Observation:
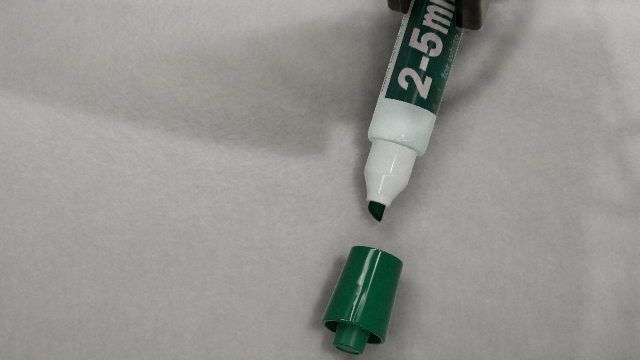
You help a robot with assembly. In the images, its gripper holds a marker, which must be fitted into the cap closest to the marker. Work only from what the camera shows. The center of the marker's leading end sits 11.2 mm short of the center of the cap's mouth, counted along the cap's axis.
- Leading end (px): (376, 220)
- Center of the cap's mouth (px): (377, 256)
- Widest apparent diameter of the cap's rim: 48 px
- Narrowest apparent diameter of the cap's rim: 12 px
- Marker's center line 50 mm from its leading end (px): (427, 55)
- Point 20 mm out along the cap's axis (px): (398, 191)
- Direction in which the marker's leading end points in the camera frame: [-0.30, 0.94, -0.15]
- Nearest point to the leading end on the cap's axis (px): (389, 219)
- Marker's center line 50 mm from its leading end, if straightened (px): (427, 62)
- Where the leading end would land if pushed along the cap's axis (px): (364, 256)
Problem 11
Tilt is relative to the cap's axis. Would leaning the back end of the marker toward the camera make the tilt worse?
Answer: Yes
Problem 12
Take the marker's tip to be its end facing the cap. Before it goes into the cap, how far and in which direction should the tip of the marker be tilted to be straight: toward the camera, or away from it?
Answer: 8° toward the camera
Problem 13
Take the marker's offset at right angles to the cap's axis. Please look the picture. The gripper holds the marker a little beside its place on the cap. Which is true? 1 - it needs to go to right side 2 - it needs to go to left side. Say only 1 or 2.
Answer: 1
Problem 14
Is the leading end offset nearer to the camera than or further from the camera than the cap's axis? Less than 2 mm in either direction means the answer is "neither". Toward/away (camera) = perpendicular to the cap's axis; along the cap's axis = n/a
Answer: Further
